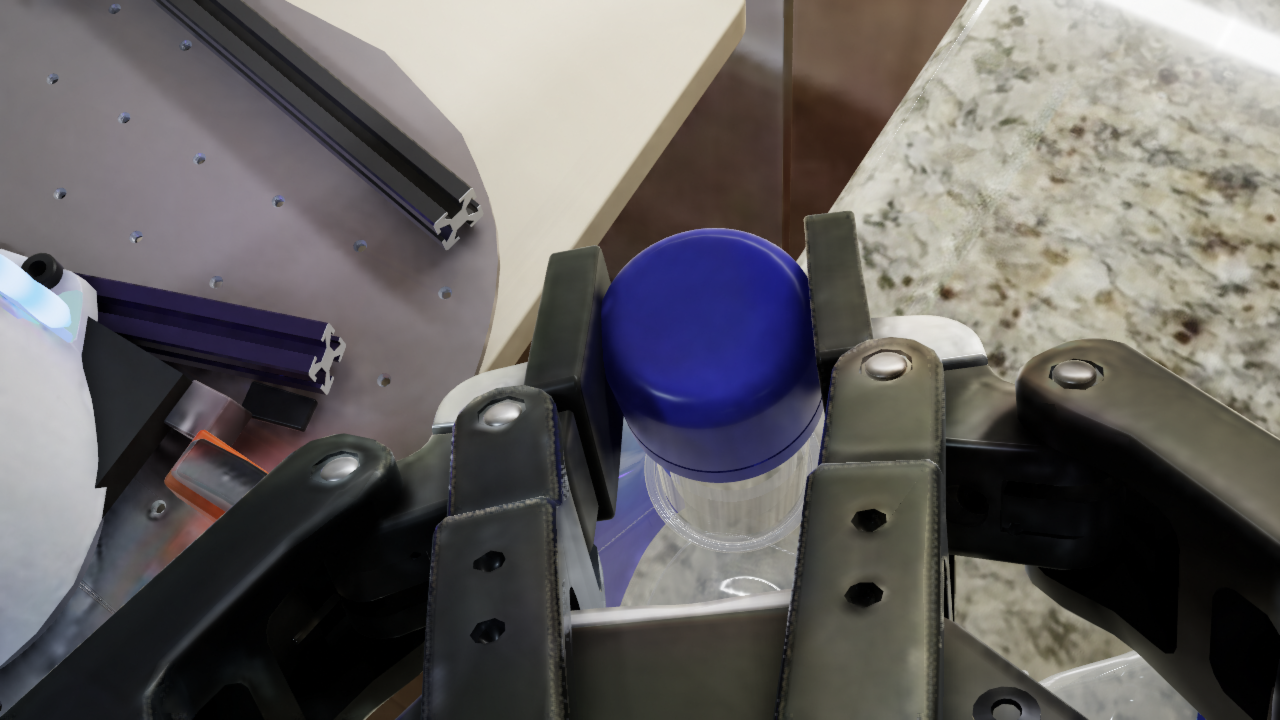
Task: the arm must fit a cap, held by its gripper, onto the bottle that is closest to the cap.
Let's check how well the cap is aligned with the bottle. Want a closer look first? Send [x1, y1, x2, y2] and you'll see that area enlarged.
[520, 230, 890, 600]
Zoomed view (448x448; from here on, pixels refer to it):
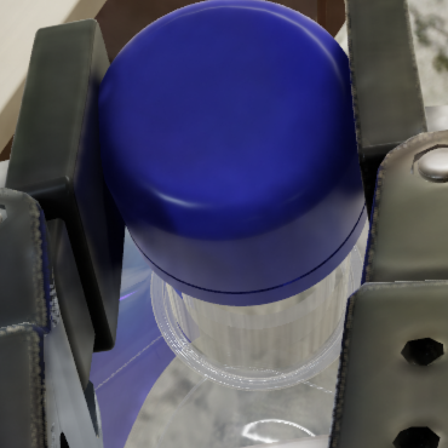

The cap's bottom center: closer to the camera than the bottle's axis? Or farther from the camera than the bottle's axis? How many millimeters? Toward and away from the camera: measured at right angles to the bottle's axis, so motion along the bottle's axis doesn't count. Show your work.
Bottom at (246, 193), bottle at (254, 235)
Gap along the axis ≈ 14.4 mm
Pushed straight on, it lands at (251, 233)
Its miss has a component of 1.9 px farther from the camera
Scale that way ≈ 7.26 px/mm
Offset = 1.9 / 7.26 = 0.3 mm
Answer: 0.3 mm farther

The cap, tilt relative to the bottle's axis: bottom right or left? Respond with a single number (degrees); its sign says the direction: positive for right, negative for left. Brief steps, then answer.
Bottom at (246, 193)
20 mm back along its center line: (224, 110)
If it were straight, that would be at (239, 125)
The difference has a component of 14.0 px left
At about 9.17 px/mm, that's 14.0 / 9.17 = 1.5 mm
Its tail end leans asin(1.5 / 20) = 4° that way, so its bottom points right
Answer: +4

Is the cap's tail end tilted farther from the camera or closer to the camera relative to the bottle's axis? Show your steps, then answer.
If it were straight, the cap would be seen about 22° from end-on
It's seen about 28° from end-on
Its tail end leans 28 - 22 = 6° farther from the camera, so its bottom points closer to the camera
Answer: farther

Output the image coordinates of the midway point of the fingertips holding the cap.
(229, 74)

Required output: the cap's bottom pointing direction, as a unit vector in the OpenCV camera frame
[0.18, 0.47, 0.86]

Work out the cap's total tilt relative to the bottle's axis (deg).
7
